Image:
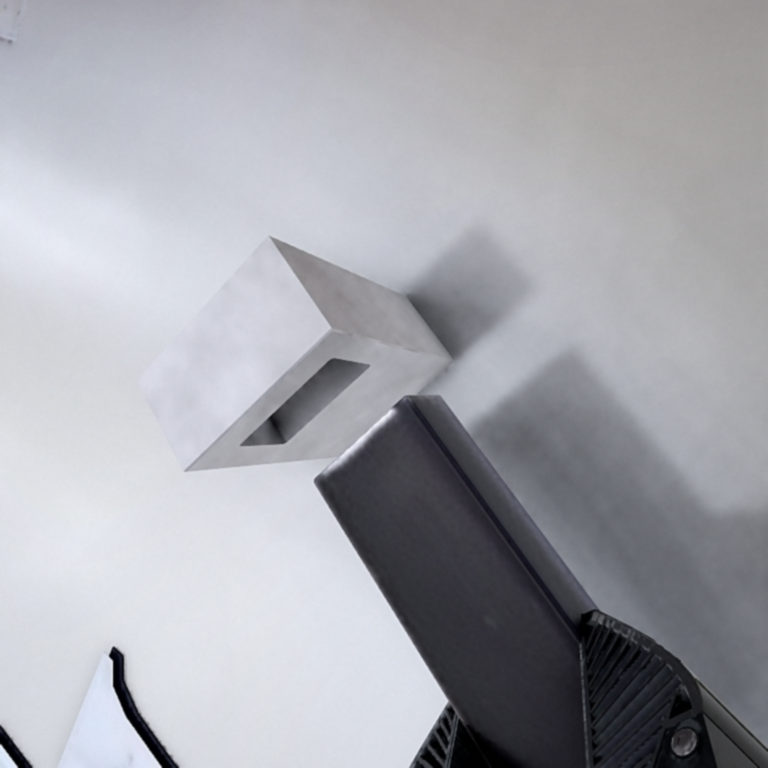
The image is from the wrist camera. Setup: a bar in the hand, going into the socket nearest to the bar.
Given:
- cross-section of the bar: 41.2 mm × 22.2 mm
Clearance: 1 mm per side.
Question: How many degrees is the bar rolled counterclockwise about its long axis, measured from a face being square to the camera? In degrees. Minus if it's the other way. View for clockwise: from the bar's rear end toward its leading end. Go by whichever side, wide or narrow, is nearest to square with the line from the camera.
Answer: +27.9
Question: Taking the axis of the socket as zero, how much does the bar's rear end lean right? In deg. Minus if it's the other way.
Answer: +0.6
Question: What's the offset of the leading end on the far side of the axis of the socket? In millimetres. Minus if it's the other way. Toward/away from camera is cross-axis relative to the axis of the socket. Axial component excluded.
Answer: -5.9
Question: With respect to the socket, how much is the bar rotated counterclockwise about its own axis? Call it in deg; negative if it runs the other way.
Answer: +4.4
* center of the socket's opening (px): (306, 404)
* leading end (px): (375, 436)
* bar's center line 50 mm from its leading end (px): (475, 583)
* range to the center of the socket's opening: 19.2 cm
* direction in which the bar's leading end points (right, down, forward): [-0.55, -0.77, 0.32]
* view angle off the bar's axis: 74.9 degrees
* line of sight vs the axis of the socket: 68.4 degrees
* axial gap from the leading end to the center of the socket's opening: 22.8 mm
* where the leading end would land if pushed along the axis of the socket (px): (336, 377)
